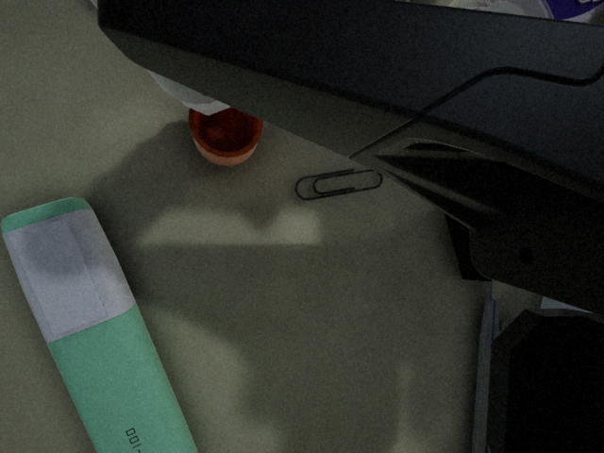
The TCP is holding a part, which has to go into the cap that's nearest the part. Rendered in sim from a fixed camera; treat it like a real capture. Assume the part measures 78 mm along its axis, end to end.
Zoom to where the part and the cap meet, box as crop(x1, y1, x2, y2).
crop(110, 0, 350, 240)
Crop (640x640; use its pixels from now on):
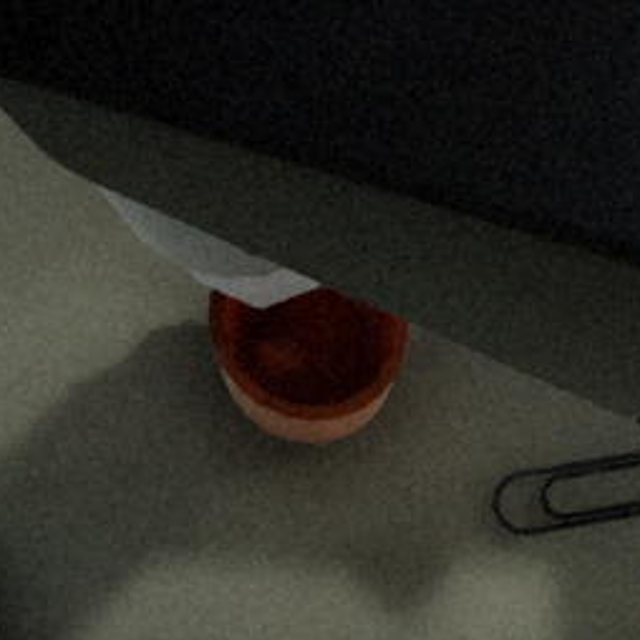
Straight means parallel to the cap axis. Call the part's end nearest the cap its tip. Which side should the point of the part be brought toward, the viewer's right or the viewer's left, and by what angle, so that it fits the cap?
The viewer's left, 6°
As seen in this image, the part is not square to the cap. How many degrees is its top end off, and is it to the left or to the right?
6 degrees, to the left
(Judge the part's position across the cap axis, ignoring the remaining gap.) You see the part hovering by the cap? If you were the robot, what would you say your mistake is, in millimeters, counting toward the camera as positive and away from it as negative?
-8.1 mm
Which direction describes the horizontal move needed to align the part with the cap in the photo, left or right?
Right
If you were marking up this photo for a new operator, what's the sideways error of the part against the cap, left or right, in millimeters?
Left, 5.0 mm
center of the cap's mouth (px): (311, 321)
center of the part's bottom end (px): (258, 223)
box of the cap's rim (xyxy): [222, 236, 395, 406]
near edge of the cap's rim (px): (313, 407)
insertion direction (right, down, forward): [-0.23, -0.04, 0.97]
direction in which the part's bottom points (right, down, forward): [-0.13, -0.07, 0.99]
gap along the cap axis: 5.8 mm
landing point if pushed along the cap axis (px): (260, 243)
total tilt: 6 degrees
